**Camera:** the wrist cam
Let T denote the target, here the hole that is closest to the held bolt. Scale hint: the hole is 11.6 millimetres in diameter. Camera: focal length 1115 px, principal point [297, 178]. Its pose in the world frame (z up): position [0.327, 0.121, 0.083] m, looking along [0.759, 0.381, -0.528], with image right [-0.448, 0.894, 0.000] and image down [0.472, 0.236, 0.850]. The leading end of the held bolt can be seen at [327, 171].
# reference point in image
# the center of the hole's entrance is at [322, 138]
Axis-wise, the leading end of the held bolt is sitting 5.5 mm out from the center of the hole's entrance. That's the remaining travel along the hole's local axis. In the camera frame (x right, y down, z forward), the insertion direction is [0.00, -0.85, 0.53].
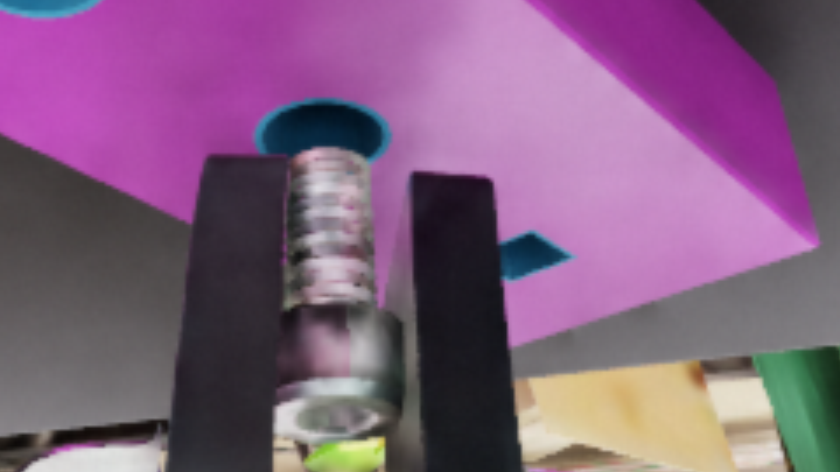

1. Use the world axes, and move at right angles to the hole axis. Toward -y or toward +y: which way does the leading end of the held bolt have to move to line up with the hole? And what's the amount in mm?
1 mm +y

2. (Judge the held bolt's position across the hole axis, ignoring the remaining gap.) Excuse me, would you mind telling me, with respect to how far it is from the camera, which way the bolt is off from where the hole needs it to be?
Too near the camera

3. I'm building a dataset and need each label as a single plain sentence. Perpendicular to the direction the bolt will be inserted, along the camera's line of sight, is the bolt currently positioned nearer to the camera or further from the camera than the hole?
It is positioned nearer to the camera.

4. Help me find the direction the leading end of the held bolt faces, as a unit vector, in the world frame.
[0.01, -0.01, -1.00]

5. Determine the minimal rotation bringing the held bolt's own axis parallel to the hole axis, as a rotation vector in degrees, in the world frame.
[0, 1, 0]

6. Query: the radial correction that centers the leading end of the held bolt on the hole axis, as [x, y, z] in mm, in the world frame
[2.6, 0.9, 0.0]

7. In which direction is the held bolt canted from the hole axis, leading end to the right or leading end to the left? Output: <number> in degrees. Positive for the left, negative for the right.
1

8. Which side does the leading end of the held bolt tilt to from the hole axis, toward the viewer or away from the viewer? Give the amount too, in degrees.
0°

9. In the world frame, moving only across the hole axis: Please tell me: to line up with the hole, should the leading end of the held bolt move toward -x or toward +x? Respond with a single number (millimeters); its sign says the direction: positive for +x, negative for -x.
3
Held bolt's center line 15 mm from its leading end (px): [331, 322]
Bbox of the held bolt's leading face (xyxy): [283, 147, 370, 194]
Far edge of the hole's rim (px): [323, 171]
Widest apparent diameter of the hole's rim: 122 px
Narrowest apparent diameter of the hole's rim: 68 px
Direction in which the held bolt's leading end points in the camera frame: [-0.01, -0.85, 0.53]
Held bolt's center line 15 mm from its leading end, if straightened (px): [329, 322]
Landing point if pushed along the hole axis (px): [326, 122]
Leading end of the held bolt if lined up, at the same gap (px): [323, 187]
